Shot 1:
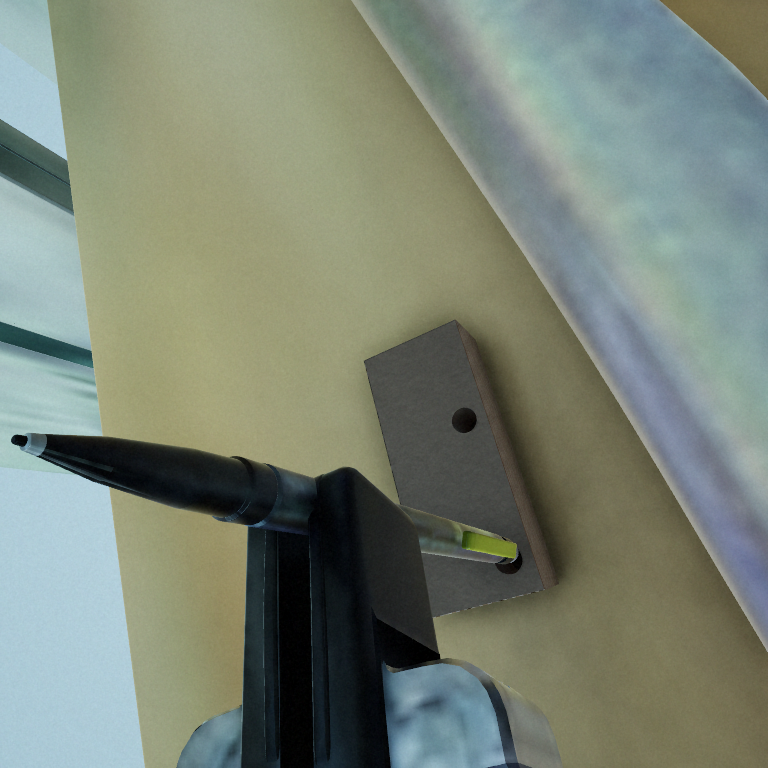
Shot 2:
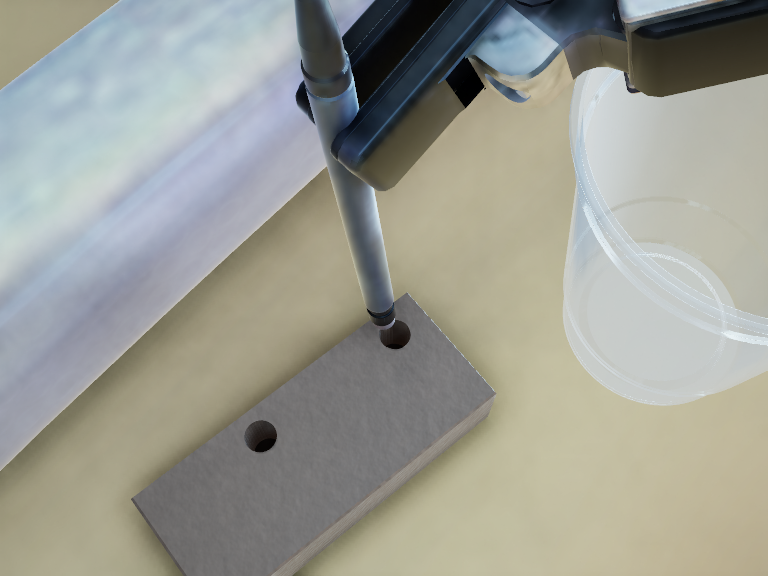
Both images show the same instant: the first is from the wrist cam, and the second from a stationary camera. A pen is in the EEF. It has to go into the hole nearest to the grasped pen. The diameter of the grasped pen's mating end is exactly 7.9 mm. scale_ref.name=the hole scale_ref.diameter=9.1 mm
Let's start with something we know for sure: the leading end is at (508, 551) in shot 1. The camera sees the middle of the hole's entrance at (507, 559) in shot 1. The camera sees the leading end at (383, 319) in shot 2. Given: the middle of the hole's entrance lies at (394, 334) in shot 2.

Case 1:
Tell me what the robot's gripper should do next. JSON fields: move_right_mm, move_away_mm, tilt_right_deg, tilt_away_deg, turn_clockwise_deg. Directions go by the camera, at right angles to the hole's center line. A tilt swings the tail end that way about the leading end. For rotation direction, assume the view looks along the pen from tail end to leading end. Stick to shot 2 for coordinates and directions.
{"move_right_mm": 3.2, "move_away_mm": -1.3, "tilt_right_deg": 4, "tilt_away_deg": 2, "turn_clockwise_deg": 0}

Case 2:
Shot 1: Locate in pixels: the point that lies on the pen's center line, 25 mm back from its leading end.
(483, 546)

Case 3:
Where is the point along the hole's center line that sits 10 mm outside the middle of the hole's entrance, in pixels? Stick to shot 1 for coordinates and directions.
(499, 560)

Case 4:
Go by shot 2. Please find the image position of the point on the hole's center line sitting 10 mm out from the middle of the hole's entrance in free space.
(395, 321)

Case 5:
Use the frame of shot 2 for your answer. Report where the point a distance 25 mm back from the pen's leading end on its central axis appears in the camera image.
(376, 288)

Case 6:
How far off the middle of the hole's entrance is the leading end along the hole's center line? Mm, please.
8 mm

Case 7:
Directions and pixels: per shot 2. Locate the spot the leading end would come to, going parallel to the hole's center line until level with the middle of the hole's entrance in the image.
(383, 330)

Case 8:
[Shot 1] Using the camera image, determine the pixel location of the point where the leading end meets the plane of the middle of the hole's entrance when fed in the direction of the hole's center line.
(515, 551)

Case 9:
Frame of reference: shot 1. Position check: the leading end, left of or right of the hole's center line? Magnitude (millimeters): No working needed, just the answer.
2 mm right

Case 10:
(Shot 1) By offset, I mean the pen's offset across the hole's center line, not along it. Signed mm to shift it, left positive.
2 mm
